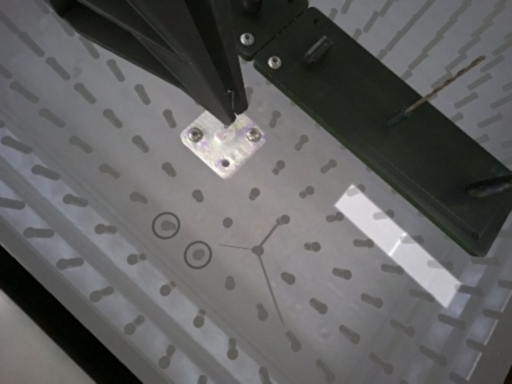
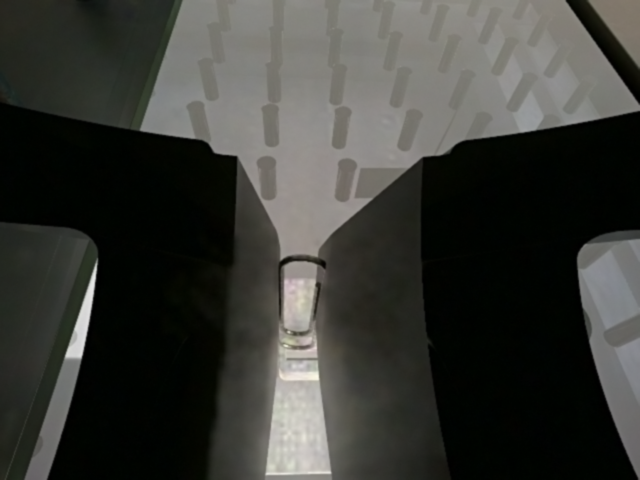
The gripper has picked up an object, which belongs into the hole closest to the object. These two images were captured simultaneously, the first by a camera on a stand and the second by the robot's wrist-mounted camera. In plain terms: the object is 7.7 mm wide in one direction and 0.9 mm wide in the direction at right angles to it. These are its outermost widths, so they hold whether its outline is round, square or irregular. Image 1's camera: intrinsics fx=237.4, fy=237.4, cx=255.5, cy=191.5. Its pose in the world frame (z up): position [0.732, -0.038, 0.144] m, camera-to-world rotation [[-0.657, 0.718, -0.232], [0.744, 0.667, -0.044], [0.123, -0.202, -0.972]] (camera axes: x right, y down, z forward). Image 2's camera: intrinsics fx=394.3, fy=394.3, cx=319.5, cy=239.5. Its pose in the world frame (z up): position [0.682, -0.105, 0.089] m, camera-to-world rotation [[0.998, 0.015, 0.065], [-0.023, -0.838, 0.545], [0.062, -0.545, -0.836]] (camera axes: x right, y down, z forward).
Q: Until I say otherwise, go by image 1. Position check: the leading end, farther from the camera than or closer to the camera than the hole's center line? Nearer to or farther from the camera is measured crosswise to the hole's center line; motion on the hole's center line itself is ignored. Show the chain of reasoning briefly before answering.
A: Image 1: leading end at (228, 126), hole at (224, 130)
Image 2: leading end at (294, 348), hole at (311, 354)
Let g be the gap along the axis, d the offset away from image 1's camera, and s the offset to the right in image 1
s ≈ 2.6 mm
In image 1 it looks 2.6 mm out along the axis: 0.44 g + 0.9 d - 0.02 s = 2.6
In image 2 it looks 0.6 mm out along the axis: 0.29 g - 0.75 d + 0.6 s = 0.6
Solving: g = 1.9 mm, d = 2.0 mm
Answer: farther

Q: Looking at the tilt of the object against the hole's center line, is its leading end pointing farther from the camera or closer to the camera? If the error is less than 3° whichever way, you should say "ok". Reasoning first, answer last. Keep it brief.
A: If it were straight, the object would be seen about 27° from end-on
It's seen about 26° from end-on
Its back end leans 27 - 26 = 1° closer to the camera, so its leading end points farther from the camera
Answer: ok

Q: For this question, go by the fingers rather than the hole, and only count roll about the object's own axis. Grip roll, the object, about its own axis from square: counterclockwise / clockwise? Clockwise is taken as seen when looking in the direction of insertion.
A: clockwise

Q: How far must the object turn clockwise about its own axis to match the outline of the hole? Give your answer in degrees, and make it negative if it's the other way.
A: -6

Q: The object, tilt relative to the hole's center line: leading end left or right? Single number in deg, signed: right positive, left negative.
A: 0

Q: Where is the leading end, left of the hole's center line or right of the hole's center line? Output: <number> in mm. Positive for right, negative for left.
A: +2.6

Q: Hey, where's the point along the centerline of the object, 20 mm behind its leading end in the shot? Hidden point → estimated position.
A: (229, 108)

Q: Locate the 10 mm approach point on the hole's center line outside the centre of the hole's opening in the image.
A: (224, 122)

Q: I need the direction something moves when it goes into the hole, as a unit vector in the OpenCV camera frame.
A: [-0.12, 0.20, 0.97]

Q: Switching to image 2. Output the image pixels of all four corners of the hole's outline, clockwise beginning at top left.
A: (286, 348), (335, 348), (336, 359), (285, 360)

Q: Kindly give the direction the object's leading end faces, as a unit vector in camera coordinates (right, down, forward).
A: [-0.08, 0.55, 0.83]

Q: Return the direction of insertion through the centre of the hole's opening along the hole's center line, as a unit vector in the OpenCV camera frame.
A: [-0.06, 0.54, 0.84]

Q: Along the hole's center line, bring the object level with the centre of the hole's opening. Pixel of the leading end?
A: (294, 351)

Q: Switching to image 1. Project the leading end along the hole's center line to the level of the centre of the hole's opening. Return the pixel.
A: (228, 128)
